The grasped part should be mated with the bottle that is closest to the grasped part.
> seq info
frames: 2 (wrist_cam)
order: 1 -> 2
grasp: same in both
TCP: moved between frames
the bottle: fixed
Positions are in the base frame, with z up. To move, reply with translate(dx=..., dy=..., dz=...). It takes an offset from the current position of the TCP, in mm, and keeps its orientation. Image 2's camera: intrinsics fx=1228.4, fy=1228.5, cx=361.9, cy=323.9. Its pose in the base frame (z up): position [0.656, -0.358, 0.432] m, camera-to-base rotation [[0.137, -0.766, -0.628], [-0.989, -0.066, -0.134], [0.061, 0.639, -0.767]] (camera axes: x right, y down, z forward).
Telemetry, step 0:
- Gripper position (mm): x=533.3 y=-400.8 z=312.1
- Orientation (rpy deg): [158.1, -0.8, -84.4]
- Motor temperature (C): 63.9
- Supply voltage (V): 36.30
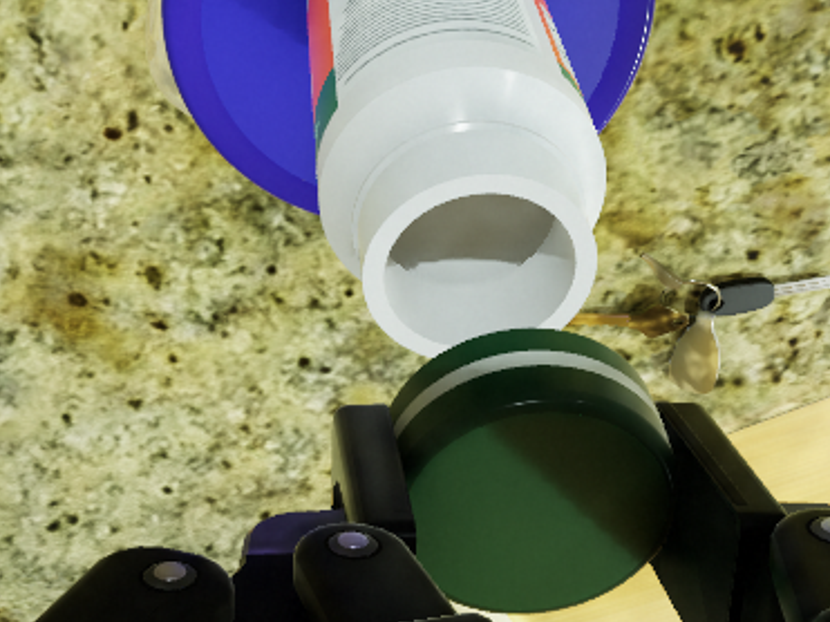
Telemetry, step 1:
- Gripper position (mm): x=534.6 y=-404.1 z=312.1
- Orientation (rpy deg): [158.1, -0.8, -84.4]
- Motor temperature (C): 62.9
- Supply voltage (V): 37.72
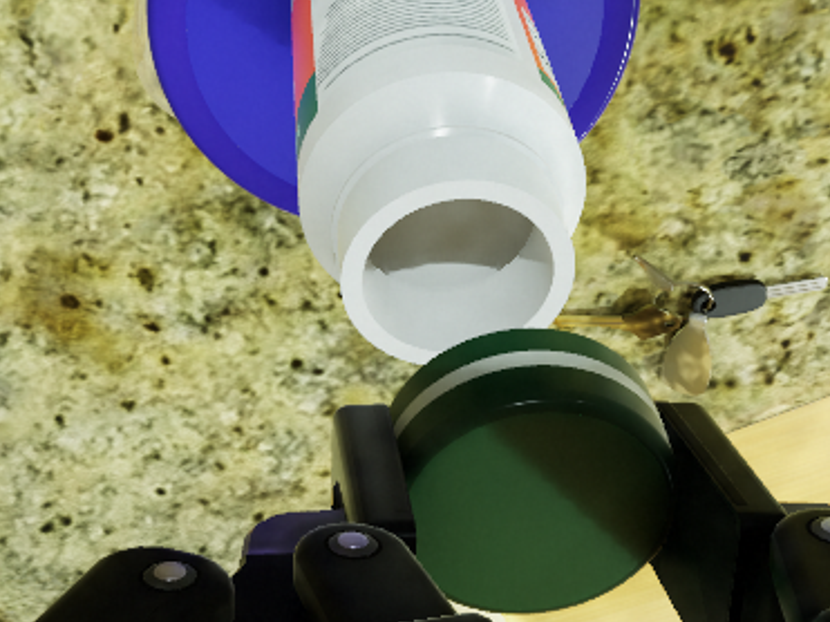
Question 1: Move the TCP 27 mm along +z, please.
translate(dx=0.0, dy=0.0, dz=27.0)
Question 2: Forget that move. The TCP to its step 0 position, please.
translate(dx=-1.3, dy=3.3, dz=0.0)
